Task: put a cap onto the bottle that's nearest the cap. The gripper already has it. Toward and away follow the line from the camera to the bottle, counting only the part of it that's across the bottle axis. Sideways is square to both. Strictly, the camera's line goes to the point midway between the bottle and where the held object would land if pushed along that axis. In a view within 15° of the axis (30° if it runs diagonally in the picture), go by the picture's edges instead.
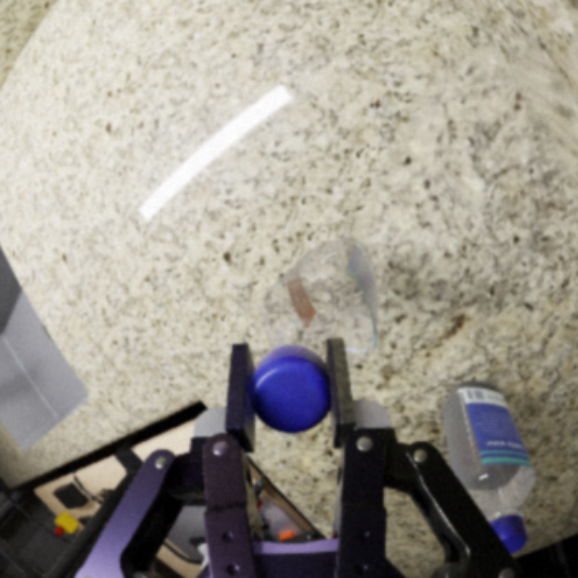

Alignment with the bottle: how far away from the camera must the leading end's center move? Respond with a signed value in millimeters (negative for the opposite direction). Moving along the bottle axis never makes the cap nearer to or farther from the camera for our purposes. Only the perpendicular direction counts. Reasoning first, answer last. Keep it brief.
Leading end at (292, 381), bottle at (305, 352)
Gap along the axis ≈ 25.9 mm
Pushed straight on, it lands at (305, 351)
Its miss has a component of 0.8 px nearer to the camera
Scale that way ≈ 1.82 px/mm
Offset = 0.8 / 1.82 = 0.4 mm
Answer: +0.4
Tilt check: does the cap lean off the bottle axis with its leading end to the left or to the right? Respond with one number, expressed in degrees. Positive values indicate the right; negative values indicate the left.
-8
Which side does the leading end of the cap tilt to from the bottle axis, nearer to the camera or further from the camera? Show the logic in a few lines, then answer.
If it were straight, the cap would be seen about 36° from end-on
It's seen about 21° from end-on
Its tail end leans 36 - 21 = 15° nearer to the camera, so its leading end points further from the camera
Answer: further
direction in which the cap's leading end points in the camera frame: [0.00, -0.23, 0.97]
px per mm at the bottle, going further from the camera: 1.8
